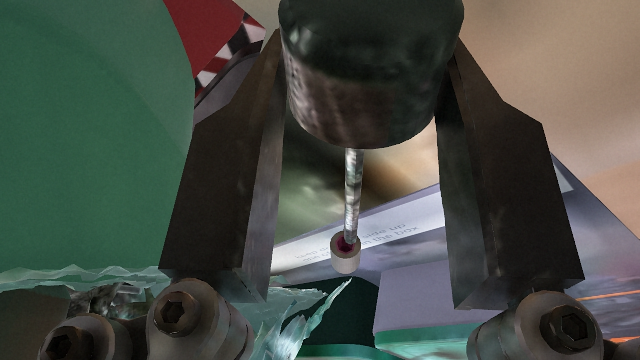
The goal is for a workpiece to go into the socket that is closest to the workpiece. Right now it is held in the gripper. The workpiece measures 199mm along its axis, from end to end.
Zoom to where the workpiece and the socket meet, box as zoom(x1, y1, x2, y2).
zoom(290, 190, 390, 290)
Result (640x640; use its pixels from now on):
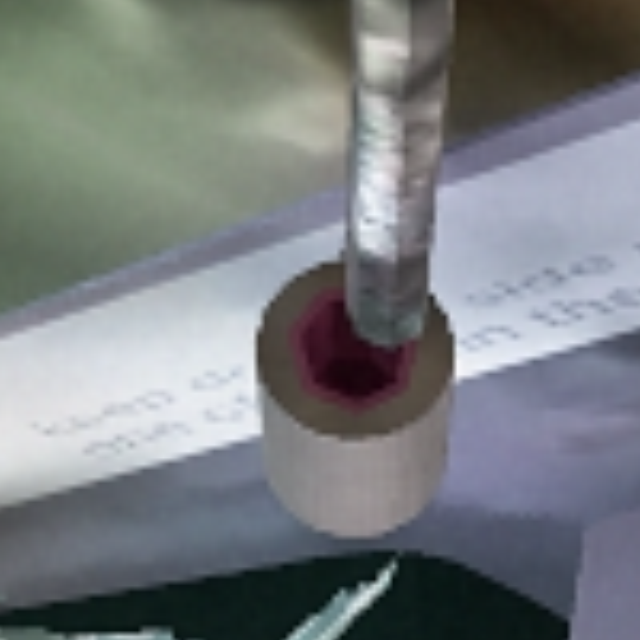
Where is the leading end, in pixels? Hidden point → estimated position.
(386, 311)
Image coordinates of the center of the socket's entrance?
(354, 347)
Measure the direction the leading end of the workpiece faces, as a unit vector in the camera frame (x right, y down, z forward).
[0.04, 0.56, 0.83]
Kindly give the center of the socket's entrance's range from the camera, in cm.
21.3 cm
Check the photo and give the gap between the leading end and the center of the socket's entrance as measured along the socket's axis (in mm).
11.0 mm
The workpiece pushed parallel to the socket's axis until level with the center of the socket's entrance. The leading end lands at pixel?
(385, 368)
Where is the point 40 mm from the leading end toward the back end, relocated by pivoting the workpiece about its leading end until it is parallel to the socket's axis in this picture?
(394, 49)
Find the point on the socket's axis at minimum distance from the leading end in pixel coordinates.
(354, 289)
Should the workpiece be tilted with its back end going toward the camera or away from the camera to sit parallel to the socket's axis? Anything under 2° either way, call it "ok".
ok
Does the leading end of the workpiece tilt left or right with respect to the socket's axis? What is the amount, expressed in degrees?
Left, 1°
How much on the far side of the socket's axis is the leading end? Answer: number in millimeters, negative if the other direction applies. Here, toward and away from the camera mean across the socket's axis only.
-1.9
